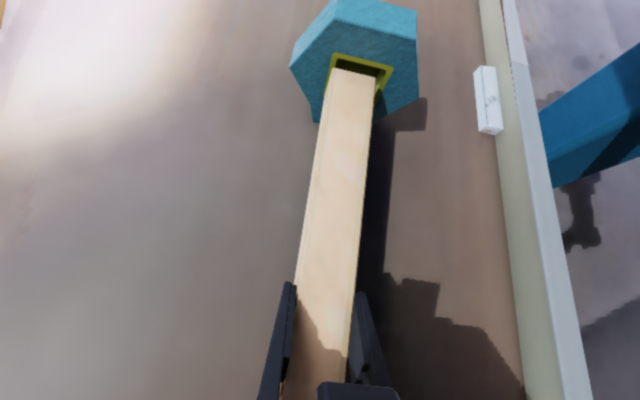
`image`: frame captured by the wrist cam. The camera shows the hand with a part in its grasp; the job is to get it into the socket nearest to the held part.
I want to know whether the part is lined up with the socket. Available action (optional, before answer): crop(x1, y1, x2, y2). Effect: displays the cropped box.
crop(220, 0, 490, 270)
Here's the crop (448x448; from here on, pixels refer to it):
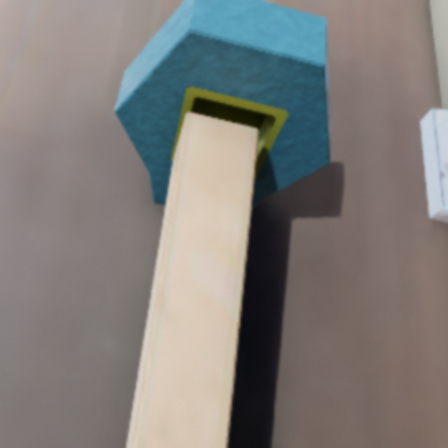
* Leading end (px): (213, 144)
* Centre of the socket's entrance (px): (224, 138)
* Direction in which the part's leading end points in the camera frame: [0.14, -0.95, 0.28]
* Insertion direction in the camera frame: [0.15, -0.92, 0.35]
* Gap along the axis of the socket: 4.5 mm
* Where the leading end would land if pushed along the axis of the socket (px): (214, 137)
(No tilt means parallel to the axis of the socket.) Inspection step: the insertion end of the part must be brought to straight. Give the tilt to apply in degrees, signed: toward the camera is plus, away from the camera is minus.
-5°
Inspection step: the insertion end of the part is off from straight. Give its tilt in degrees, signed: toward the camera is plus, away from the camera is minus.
5°
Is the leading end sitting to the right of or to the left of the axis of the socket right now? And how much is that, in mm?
4.6 mm left
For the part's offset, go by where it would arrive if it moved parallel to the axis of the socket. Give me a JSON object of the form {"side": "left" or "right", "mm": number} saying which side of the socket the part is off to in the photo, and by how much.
{"side": "left", "mm": 4.6}
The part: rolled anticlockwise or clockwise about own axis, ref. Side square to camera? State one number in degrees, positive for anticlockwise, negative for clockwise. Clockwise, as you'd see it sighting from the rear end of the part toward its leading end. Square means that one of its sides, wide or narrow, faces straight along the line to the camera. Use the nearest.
-10
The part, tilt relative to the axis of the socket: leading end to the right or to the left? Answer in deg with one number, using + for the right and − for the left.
-1
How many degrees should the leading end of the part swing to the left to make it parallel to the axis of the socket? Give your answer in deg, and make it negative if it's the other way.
-1
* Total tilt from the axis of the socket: 5°
